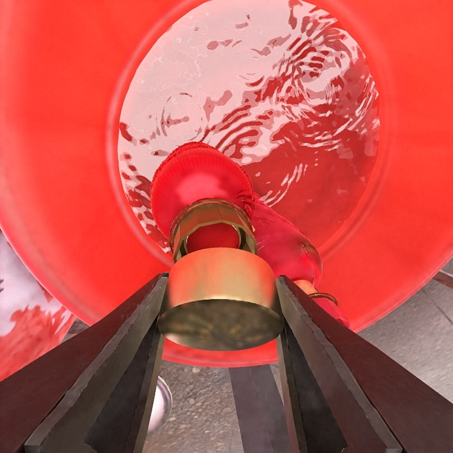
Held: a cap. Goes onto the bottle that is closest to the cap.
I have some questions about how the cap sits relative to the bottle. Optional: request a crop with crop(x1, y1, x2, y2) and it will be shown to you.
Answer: crop(110, 220, 300, 410)
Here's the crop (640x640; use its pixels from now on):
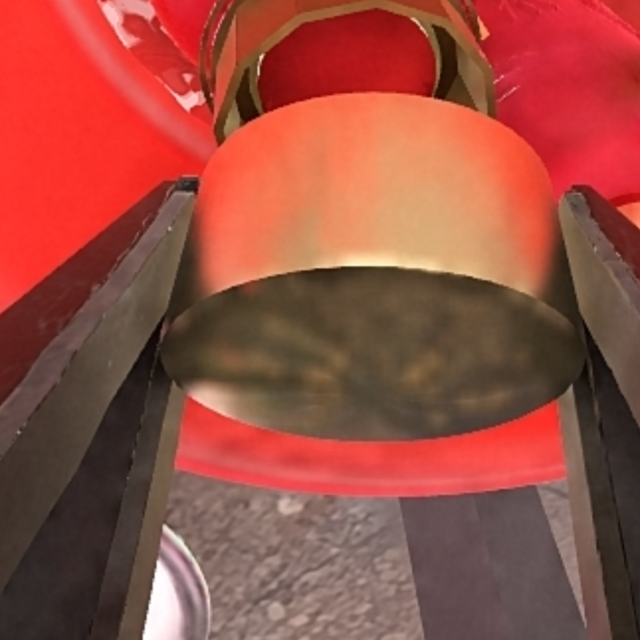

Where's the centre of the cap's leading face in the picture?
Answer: (376, 205)

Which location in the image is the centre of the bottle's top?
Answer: (362, 130)

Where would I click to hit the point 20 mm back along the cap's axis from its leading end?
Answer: (374, 354)

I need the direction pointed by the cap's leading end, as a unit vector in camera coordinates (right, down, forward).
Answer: [0.00, -0.68, 0.73]

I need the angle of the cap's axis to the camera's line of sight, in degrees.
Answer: 57°

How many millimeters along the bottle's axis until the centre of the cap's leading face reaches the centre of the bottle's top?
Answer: 10.3 mm

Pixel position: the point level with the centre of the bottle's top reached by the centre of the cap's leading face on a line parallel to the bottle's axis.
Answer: (365, 159)

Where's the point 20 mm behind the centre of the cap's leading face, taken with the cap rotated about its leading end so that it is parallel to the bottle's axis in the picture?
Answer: (405, 323)

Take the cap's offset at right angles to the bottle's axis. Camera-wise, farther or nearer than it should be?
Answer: Farther

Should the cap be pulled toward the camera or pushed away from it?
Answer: pulled

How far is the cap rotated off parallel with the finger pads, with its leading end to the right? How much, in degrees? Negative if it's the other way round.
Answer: -1

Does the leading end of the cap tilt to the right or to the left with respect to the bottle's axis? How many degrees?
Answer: Right, 13°

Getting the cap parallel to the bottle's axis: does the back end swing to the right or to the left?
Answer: Right

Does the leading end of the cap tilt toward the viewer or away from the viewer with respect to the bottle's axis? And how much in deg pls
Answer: Toward, 15°
